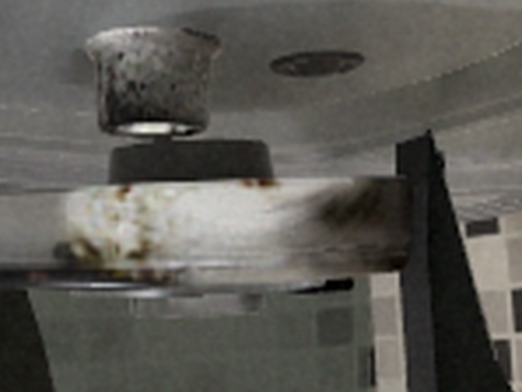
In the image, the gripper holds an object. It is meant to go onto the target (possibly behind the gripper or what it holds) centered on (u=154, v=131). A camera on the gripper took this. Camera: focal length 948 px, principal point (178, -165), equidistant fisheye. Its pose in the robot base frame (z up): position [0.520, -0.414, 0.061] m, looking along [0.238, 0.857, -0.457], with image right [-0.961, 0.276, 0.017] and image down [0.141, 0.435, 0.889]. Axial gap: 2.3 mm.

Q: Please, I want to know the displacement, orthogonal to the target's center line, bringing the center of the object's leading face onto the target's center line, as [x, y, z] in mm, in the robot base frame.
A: [3.6, -4.4, 0.0]
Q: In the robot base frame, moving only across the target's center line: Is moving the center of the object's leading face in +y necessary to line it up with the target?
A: No
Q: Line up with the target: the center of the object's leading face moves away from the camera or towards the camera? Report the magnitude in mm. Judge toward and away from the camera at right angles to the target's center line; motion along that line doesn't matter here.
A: Unclear from this view: somewhere between 10.0 mm towards and 3.0 mm away. A closer look or another angle would help.
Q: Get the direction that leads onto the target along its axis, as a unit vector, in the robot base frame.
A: [0.00, 0.00, -1.00]
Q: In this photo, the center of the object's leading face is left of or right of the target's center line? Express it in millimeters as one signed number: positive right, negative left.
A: 4.7
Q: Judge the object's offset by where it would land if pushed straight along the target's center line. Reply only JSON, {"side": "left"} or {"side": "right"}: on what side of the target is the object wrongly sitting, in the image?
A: {"side": "right"}
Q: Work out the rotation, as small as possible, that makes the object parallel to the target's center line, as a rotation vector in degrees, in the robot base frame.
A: [1, 1, 0]
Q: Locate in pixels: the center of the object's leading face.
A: (189, 150)
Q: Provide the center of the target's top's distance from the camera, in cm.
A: 13.0 cm
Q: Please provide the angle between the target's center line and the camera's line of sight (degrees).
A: 81
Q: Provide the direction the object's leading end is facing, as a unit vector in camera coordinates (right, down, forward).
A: [-0.04, -0.89, 0.45]
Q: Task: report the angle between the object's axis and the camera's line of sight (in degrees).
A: 83
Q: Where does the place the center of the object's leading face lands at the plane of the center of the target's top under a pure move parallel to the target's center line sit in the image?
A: (189, 134)
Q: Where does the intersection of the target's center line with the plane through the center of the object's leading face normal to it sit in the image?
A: (154, 147)
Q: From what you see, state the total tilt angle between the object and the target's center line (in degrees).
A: 1
